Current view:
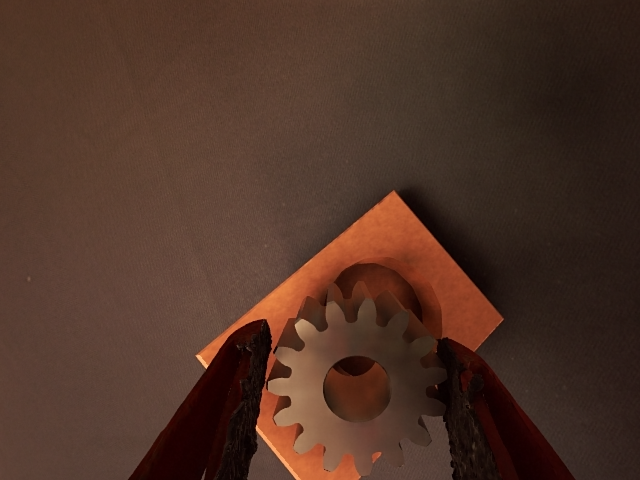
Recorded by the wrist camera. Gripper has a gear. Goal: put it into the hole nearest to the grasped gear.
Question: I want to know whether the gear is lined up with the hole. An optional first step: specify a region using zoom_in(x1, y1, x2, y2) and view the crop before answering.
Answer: zoom_in(120, 130, 470, 480)
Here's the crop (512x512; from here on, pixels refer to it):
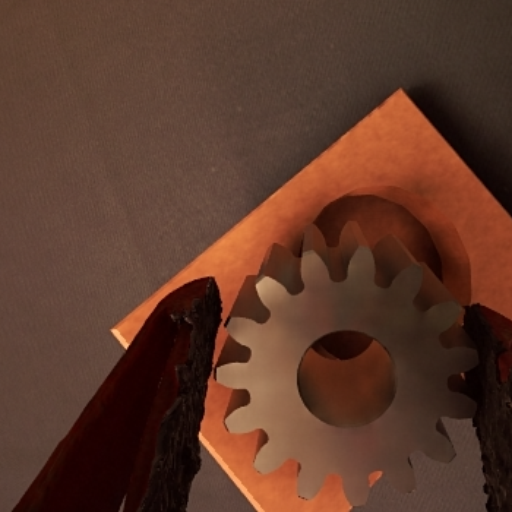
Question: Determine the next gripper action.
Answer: Swing the gear's tail end 16.6° up in the image and 10.8° away from the camera, pivoting on its leading end. Move the gear 11.0 mm up in the image and 13.4 mm away from the camera. Then slide it straight in.
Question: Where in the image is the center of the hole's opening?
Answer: (386, 276)
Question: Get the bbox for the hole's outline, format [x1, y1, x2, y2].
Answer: [295, 185, 470, 374]
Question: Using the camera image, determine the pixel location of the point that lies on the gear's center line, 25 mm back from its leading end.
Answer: (347, 379)
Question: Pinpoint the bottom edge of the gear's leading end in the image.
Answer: (326, 423)
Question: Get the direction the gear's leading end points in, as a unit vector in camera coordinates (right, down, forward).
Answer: [0.04, -0.06, 1.00]
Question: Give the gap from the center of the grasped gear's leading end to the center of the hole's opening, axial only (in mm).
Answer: 11.4 mm
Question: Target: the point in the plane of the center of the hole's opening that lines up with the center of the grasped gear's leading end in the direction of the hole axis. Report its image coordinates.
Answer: (325, 318)
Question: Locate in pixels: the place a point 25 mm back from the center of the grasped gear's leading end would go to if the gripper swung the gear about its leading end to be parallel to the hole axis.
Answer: (381, 336)
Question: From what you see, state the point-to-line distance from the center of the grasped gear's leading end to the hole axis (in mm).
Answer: 17.3 mm
